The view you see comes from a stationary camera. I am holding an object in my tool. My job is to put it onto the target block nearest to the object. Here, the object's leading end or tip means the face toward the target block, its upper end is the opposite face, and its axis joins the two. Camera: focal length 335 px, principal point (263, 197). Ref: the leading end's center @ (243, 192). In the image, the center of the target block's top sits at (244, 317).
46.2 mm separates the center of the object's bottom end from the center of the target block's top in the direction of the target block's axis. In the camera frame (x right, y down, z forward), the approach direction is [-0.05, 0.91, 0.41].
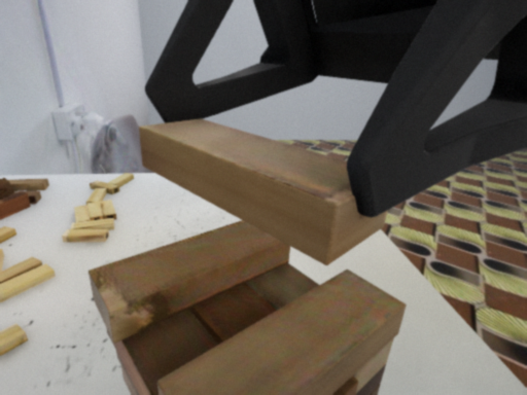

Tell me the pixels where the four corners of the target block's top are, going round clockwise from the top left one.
(193, 308), (246, 282), (297, 326), (241, 363)
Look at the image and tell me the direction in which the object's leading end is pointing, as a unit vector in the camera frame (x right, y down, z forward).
[-0.05, 0.91, 0.41]
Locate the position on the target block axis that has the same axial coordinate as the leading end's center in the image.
(247, 188)
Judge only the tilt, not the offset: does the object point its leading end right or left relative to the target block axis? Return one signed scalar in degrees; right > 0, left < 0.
-0.1
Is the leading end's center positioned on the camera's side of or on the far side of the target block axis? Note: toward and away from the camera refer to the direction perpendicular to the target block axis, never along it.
Camera's side
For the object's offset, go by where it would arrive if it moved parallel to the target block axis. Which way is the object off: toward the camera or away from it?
Toward the camera, 2.6 mm.
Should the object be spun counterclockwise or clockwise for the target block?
Clockwise
